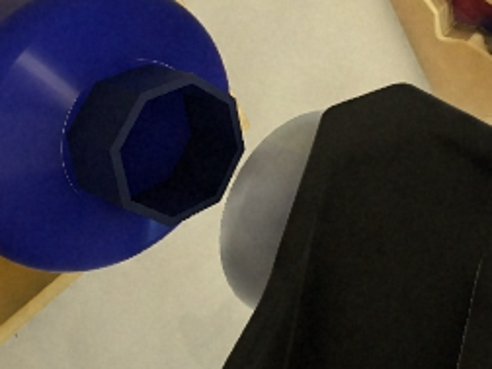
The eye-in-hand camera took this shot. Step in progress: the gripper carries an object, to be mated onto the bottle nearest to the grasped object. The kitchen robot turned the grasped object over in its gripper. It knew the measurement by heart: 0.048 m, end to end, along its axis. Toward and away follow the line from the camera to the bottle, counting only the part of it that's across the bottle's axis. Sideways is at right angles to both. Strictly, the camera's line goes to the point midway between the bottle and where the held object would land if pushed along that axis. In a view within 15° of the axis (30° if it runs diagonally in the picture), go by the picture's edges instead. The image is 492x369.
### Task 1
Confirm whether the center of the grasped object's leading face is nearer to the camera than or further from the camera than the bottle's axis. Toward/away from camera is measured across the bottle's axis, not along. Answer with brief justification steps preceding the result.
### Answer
Leading end at [308, 211], bottle at [182, 150]
Gap along the axis ≈ 25.3 mm
Pushed straight on, it lands at [205, 175]
Its miss has a component of 30.6 px further from the camera
Scale that way ≈ 5.31 px/mm
Offset = 30.6 / 5.31 = 5.8 mm
Final answer: Further
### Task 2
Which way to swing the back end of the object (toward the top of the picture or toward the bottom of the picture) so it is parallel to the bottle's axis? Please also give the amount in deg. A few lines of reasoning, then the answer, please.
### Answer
Leading end at [308, 211]
10 mm back along its center line: [355, 233]
If it were straight, that would be at [358, 228]
The difference has a component of 5.0 px toward the bottom of the picture
At about 7.95 px/mm, that's 5.0 / 7.95 = 0.6 mm
Its back end leans asin(0.6 / 10) = 3° that way, so its leading end points toward the top of the picture
Final answer: Up, 3°
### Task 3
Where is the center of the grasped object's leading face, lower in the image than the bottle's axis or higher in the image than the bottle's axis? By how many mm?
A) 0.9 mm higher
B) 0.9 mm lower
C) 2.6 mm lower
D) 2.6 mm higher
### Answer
C
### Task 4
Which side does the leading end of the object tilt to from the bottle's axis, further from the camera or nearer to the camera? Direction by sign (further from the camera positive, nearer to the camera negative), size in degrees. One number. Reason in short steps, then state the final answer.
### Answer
If it were straight, the object would be seen about 43° from end-on
It's seen about 43° from end-on
Its back end leans 43 - 43 = 0°
Final answer: 0
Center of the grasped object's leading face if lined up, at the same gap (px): [286, 183]
